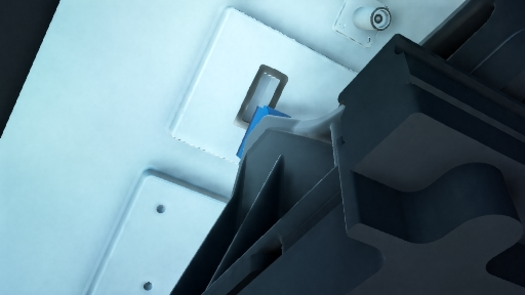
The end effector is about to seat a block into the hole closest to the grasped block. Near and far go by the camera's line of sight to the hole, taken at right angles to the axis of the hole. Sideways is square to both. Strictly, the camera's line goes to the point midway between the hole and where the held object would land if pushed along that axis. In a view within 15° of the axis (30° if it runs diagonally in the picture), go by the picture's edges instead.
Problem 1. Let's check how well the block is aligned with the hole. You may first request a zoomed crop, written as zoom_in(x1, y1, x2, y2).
zoom_in(150, 50, 330, 230)
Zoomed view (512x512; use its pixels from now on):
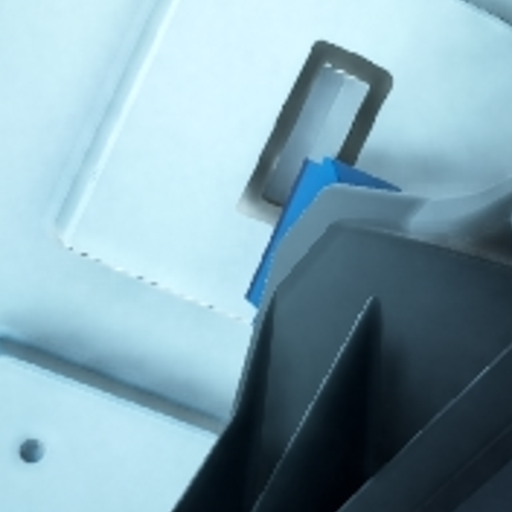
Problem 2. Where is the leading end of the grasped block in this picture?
[297, 237]
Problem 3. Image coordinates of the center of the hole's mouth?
[316, 141]
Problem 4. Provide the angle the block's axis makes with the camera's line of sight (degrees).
20.8°
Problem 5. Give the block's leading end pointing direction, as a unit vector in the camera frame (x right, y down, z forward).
[-0.30, -0.23, 0.93]
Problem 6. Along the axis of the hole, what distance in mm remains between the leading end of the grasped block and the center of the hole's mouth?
15 mm
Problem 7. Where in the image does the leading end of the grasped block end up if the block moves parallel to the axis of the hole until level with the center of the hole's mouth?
[263, 213]
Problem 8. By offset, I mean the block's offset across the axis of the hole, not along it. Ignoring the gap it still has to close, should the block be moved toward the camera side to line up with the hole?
No
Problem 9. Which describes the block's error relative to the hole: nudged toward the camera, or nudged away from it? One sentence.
It's nudged toward the camera.
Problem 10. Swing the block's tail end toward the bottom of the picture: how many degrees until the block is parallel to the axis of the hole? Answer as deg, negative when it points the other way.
0.1
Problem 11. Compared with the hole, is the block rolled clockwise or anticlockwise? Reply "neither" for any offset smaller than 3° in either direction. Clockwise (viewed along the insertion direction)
neither
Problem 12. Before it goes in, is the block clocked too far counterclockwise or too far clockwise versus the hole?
counterclockwise
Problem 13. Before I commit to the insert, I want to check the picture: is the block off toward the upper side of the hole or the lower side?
It's off toward the lower side in the picture.
